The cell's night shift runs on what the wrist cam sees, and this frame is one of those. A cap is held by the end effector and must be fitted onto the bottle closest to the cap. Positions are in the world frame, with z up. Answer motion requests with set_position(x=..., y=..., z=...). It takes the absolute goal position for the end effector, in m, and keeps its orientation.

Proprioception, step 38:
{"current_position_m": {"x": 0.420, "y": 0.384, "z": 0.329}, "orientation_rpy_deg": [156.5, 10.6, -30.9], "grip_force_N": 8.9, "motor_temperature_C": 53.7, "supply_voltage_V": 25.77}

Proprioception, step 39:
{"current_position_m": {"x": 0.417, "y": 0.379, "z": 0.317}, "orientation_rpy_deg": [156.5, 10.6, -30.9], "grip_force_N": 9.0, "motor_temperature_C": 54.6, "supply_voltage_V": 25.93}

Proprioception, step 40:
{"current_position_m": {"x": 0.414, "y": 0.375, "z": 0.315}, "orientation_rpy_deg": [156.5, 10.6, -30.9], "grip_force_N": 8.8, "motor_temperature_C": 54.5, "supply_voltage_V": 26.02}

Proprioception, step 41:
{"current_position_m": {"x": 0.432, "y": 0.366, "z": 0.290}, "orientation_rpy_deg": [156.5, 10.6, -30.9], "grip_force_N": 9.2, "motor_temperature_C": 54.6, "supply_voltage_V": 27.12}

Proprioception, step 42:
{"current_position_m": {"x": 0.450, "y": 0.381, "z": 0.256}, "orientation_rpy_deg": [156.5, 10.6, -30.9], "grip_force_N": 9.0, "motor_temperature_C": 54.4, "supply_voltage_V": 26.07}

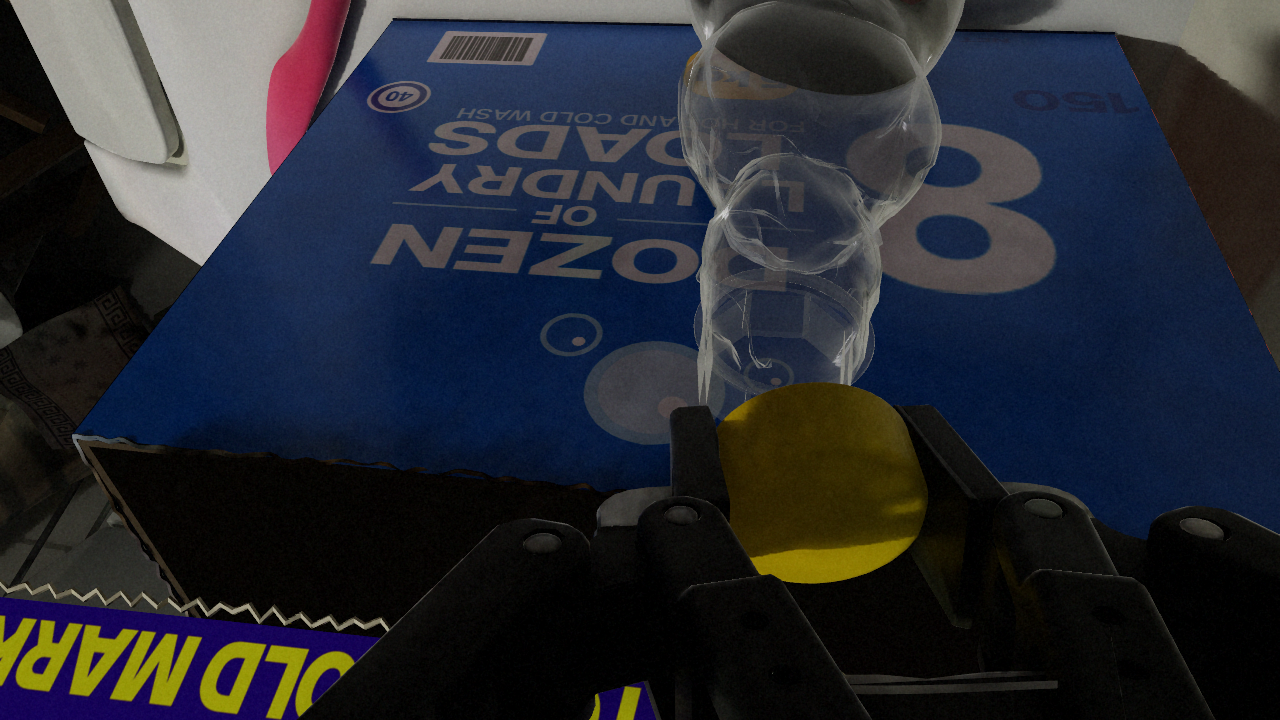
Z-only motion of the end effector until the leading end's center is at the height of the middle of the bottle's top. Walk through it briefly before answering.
Now at {"x": 0.450, "y": 0.381, "z": 0.256}
Move by {"x": 0.000, "y": 0.000, "z": -0.017}
x: 0.450 + 0.000 = 0.450
y: 0.381 + 0.000 = 0.381
z: 0.256 - 0.017 = 0.239
Answer: set_position(x=0.450, y=0.381, z=0.239)
